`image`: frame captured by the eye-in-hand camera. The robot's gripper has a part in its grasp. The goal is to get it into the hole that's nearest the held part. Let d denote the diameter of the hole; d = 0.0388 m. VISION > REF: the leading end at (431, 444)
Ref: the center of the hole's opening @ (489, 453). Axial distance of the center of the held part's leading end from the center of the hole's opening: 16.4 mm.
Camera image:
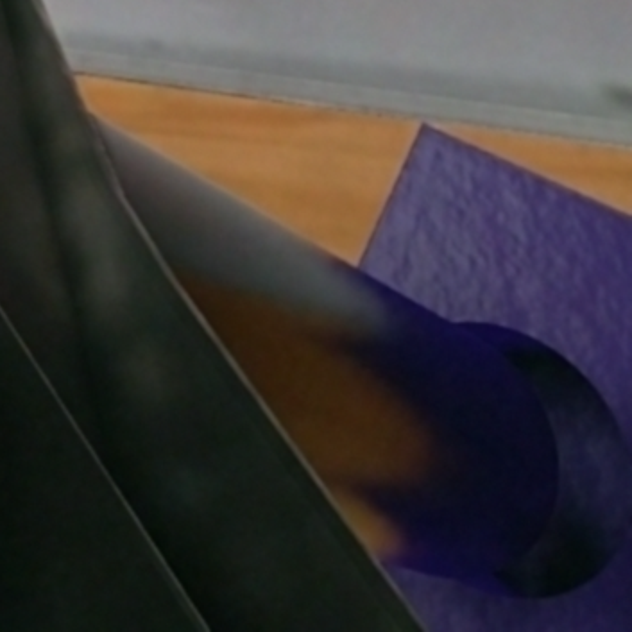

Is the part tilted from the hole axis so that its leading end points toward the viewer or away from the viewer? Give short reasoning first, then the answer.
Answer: Leading end at (431, 444)
50 mm back along its center line: (294, 385)
If it were straight, that would be at (305, 401)
The difference has a component of 14.5 px away from the viewer
At about 8.11 px/mm, that's 14.5 / 8.11 = 1.8 mm
Its tail end leans asin(1.8 / 50) = 2° that way, so its leading end points toward the viewer
Answer: Toward
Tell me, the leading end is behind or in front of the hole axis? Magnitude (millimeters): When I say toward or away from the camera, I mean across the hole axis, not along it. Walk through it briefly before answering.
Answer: Leading end at (431, 444), hole at (489, 453)
Gap along the axis ≈ 16.4 mm
Pushed straight in, it lands at (465, 455)
Its miss has a component of 24.1 px away from the viewer
Scale that way ≈ 7.27 px/mm
Offset = 24.1 / 7.27 = 3.3 mm
Answer: 3.3 mm behind
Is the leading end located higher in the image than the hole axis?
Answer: No
